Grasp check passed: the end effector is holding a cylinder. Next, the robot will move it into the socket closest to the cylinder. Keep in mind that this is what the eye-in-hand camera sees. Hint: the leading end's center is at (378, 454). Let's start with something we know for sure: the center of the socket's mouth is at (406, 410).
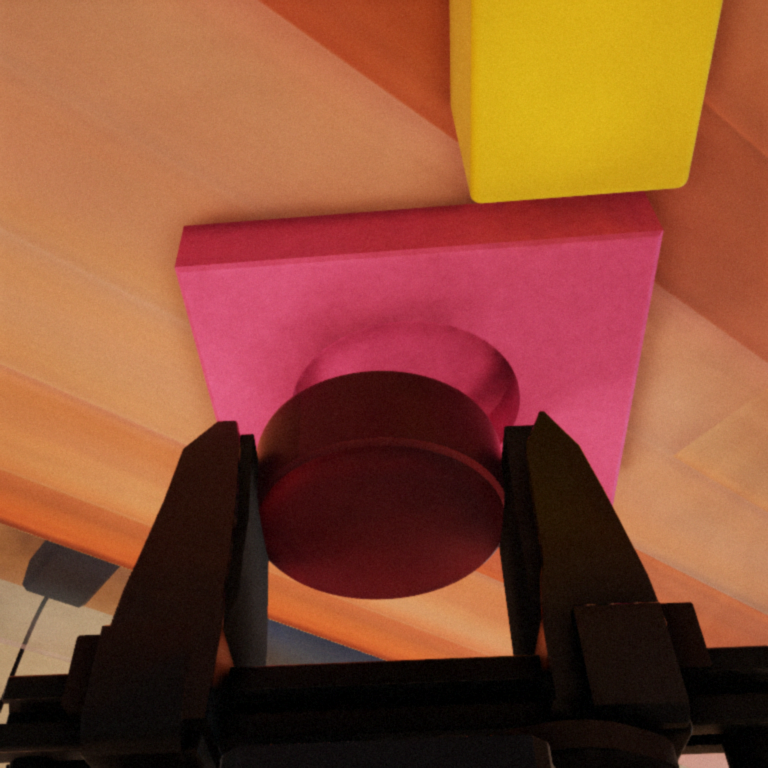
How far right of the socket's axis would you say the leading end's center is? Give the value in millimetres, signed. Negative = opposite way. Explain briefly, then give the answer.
Leading end at (378, 454), socket at (406, 410)
Gap along the axis ≈ 16.3 mm
Pushed straight in, it lands at (375, 390)
Its miss has a component of 29.3 px left
Scale that way ≈ 5.24 px/mm
Offset = 29.3 / 5.24 = 5.6 mm
Answer: -5.6
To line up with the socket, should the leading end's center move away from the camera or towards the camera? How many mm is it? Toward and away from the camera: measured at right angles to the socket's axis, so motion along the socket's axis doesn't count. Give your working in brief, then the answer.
Leading end at (378, 454), socket at (406, 410)
Gap along the axis ≈ 16.3 mm
Pushed straight in, it lands at (375, 390)
Its miss has a component of 21.5 px towards the camera
Scale that way ≈ 3.76 px/mm
Offset = 21.5 / 3.76 = 5.7 mm
Answer: Away, 5.7 mm
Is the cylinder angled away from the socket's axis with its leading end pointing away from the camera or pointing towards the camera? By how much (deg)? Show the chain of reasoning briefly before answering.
Leading end at (378, 454)
10 mm back along its center line: (380, 499)
If it were straight, that would be at (380, 498)
The difference has a component of 0.2 px away from the camera
At about 3.86 px/mm, that's 0.2 / 3.86 = 0.1 mm
Its tail end leans asin(0.1 / 10) = 1° that way, so its leading end points towards the camera
Answer: Towards, 1°
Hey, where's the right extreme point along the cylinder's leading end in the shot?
(498, 447)
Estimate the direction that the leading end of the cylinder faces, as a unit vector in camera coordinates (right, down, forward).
[-0.03, -0.68, 0.73]
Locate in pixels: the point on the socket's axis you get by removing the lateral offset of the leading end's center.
(411, 473)
